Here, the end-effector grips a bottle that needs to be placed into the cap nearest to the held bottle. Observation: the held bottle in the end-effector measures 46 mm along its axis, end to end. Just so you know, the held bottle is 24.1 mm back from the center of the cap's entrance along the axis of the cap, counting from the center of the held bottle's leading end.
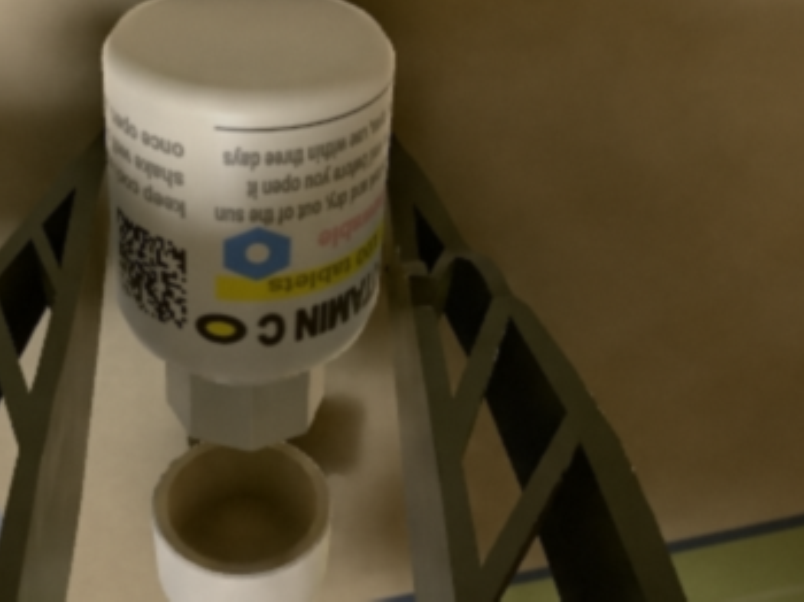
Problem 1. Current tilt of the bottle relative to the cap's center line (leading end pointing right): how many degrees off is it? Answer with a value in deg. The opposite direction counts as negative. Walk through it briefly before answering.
Leading end at [245, 397]
30 mm back along its center line: [248, 170]
If it were straight, that would be at [245, 188]
The difference has a component of 2.3 px right
At about 9.85 px/mm, that's 2.3 / 9.85 = 0.2 mm
Its back end leans asin(0.2 / 30) = 0° that way
Answer: 0
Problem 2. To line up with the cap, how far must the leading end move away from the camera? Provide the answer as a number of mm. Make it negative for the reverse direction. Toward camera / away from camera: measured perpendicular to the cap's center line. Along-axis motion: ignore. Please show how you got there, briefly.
Leading end at [245, 397], cap at [242, 500]
Gap along the axis ≈ 24.1 mm
Pushed straight in, it lands at [245, 532]
Its miss has a component of 31.7 px towards the camera
Scale that way ≈ 6.4 px/mm
Offset = 31.7 / 6.4 = 5.0 mm
Answer: 5.0
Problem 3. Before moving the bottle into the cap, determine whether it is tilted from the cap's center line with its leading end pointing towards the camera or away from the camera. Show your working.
If it were straight, the bottle would be seen about 44° from end-on
It's seen about 50° from end-on
Its back end leans 50 - 44 = 6° away from the camera, so its leading end points towards the camera
Answer: towards
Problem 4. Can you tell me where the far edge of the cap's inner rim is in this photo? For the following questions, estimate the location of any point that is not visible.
[242, 443]
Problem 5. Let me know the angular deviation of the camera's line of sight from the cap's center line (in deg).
39 degrees
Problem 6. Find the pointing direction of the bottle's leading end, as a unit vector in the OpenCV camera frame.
[-0.03, 0.87, 0.50]
